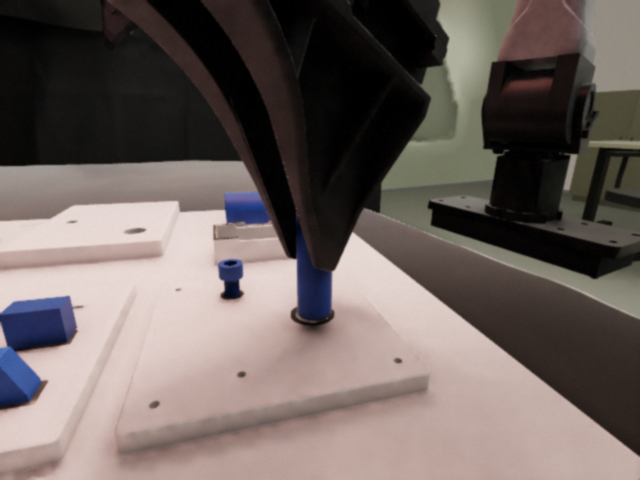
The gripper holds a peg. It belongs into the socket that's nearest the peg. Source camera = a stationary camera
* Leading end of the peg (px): (314, 312)
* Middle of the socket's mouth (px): (312, 313)
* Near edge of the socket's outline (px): (312, 322)
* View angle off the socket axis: 60 deg
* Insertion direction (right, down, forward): [-0.01, 0.95, 0.31]
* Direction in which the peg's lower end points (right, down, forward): [0.00, 0.96, 0.29]
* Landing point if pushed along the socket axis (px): (314, 321)
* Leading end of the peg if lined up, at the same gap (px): (312, 304)
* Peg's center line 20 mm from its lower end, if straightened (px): (314, 273)
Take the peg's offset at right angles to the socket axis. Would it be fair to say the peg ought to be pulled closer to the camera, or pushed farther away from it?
pushed
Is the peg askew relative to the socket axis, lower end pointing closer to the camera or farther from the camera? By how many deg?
Closer, 1 deg
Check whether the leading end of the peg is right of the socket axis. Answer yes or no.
Yes
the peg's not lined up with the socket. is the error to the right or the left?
to the right
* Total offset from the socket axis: 7.8 mm
